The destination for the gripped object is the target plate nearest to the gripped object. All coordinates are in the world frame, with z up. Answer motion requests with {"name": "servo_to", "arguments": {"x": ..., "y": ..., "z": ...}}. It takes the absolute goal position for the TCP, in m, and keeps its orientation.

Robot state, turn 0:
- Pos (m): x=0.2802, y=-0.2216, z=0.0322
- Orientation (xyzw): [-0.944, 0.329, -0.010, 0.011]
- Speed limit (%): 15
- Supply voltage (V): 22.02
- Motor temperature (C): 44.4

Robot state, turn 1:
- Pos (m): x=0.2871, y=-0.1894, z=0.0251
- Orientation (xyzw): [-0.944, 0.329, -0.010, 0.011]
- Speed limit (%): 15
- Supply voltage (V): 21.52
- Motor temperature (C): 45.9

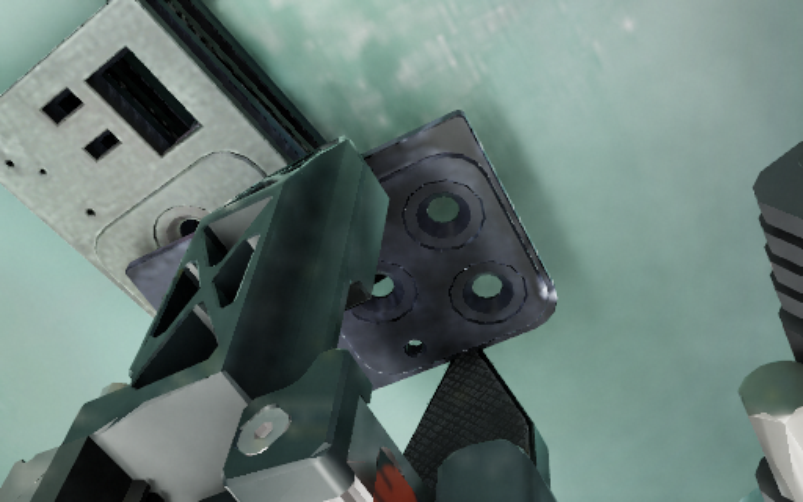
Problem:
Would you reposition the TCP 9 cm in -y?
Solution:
{"name": "servo_to", "arguments": {"x": 0.2871, "y": -0.2794, "z": 0.0251}}
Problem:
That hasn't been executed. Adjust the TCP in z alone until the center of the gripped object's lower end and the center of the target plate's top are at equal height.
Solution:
{"name": "servo_to", "arguments": {"x": 0.2871, "y": -0.1894, "z": 0.0208}}
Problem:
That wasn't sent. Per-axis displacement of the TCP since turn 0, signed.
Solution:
x=0.0069, y=0.0322, z=-0.0071
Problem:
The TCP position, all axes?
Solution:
x=0.2871, y=-0.1894, z=0.0251
